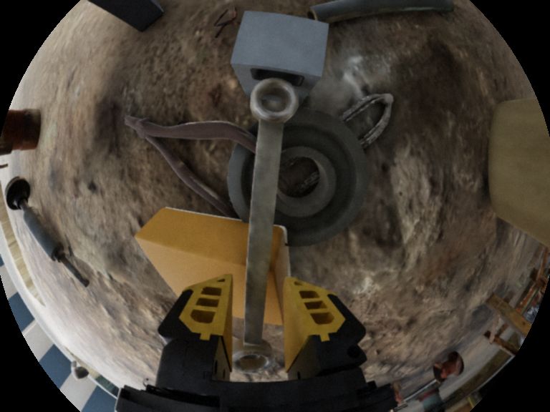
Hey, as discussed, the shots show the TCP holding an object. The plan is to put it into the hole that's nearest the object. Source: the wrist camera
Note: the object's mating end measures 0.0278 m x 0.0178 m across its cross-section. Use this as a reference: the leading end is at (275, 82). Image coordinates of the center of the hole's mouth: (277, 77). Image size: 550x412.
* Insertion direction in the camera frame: [0.16, -0.94, -0.29]
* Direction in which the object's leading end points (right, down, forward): [0.08, -0.99, -0.15]
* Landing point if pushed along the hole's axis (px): (276, 75)
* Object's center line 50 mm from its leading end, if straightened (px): (262, 159)

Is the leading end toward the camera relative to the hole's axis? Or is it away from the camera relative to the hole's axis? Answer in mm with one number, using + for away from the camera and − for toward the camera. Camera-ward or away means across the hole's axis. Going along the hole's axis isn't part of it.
-3

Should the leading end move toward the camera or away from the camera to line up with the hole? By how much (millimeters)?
Away, 3 mm

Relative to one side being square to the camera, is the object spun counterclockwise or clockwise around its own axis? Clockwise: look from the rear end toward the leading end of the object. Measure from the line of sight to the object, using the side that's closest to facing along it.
Clockwise

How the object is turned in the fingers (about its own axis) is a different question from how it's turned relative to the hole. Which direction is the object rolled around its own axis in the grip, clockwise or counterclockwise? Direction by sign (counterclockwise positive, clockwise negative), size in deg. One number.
-3.8

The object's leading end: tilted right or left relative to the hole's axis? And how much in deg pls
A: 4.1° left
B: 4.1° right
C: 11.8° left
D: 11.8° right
A

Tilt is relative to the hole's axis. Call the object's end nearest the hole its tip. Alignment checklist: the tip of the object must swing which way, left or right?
right

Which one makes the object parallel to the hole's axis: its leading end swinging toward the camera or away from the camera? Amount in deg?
Toward, 8.5°

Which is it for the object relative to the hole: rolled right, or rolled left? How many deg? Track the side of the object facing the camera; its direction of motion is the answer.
Right, 7.7°
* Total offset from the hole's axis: 3 mm
